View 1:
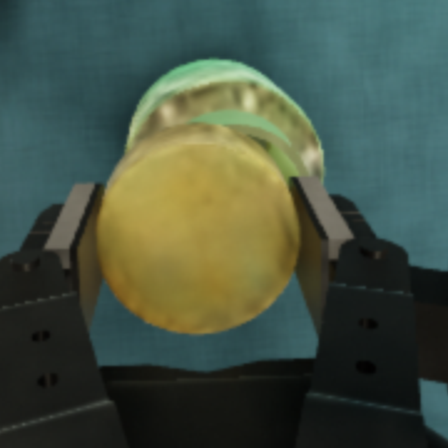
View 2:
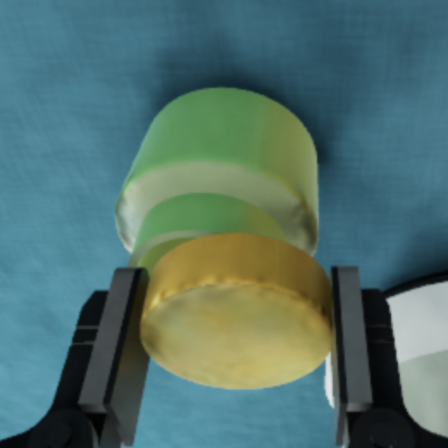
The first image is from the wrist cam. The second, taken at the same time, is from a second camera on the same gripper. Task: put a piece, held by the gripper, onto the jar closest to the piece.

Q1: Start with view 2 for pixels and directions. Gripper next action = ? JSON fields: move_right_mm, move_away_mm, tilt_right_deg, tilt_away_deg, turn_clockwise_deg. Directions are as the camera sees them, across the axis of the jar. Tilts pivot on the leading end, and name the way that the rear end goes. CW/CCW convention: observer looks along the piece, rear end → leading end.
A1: {"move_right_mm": -9.3, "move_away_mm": 2.3, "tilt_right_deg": -3, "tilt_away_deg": 1, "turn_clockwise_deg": 0}
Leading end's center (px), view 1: (196, 212)
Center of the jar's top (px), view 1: (233, 203)
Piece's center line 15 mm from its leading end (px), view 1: (197, 242)
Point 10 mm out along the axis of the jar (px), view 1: (238, 221)
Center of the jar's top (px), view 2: (206, 283)
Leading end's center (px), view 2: (240, 293)
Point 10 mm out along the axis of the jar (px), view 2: (200, 315)
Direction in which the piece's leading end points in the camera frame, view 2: [0.00, -0.70, 0.71]
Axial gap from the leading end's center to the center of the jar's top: 3.1 mm
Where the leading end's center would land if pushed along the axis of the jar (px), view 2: (242, 284)
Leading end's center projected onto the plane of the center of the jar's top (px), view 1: (195, 207)
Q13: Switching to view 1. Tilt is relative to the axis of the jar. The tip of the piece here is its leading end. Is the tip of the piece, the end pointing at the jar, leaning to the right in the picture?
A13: Yes
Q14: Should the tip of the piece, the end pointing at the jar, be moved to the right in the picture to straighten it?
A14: No
